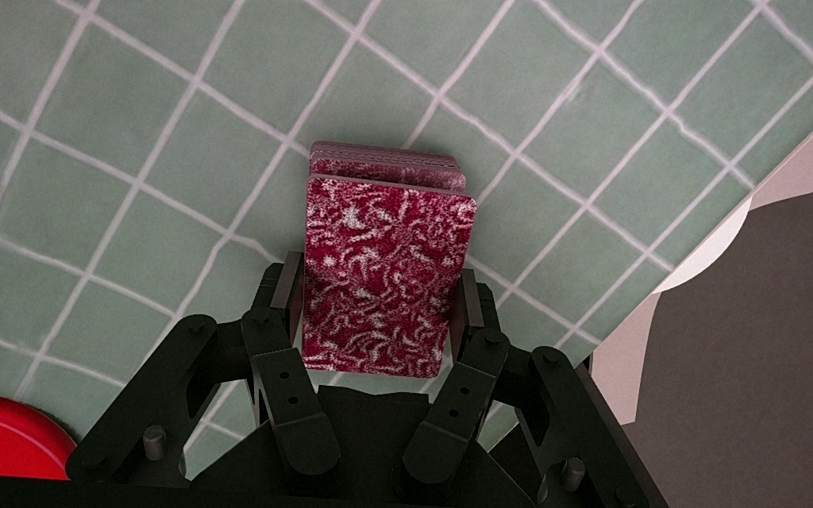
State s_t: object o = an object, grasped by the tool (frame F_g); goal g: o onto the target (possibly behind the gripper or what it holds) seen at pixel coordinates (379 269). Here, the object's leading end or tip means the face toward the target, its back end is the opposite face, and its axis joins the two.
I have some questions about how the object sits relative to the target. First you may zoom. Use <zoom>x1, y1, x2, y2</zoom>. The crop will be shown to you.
<zoom>180, 60, 570, 450</zoom>
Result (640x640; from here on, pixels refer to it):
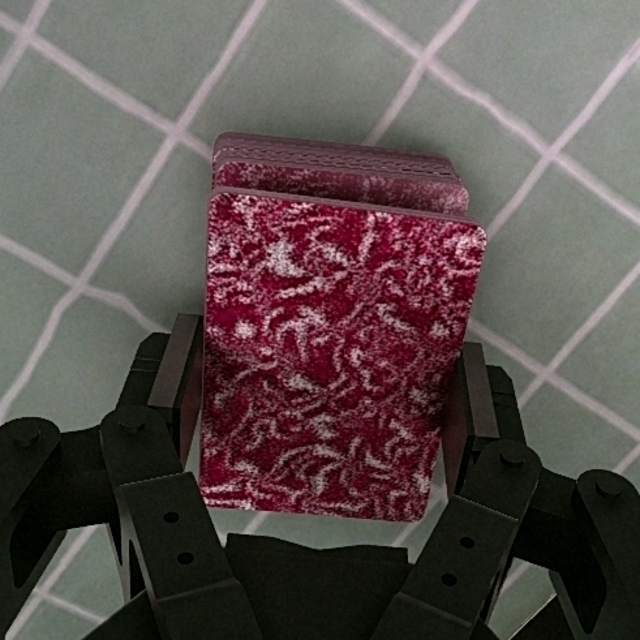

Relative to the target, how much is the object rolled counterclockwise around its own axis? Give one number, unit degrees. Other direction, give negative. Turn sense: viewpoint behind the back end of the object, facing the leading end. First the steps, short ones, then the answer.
Across its leading end, its midline runs from (203, 355) to (450, 381)
Matched to the target, that would run from (203, 355) to (450, 381)
So it's rolled about 0°
=> 0

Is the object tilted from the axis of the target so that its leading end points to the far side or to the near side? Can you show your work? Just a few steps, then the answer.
Leading end at (327, 368)
10 mm back along its center line: (325, 395)
If it were straight, that would be at (329, 390)
The difference has a component of 4.9 px to the far side
At about 3.88 px/mm, that's 4.9 / 3.88 = 1.3 mm
Its back end leans asin(1.3 / 10) = 7° that way, so its leading end points to the near side
=> Near side

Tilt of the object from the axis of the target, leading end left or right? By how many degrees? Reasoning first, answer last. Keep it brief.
Leading end at (327, 368)
10 mm back along its center line: (325, 395)
If it were straight, that would be at (329, 390)
The difference has a component of 3.6 px left
At about 4.48 px/mm, that's 3.6 / 4.48 = 0.8 mm
Its back end leans asin(0.8 / 10) = 5° that way, so its leading end points right
=> Right, 5°

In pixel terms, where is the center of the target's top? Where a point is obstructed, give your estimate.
(326, 342)

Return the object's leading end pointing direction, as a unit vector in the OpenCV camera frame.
[0.00, -0.54, 0.84]

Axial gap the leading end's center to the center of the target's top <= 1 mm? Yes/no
No

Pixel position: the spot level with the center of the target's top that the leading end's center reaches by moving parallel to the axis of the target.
(326, 342)
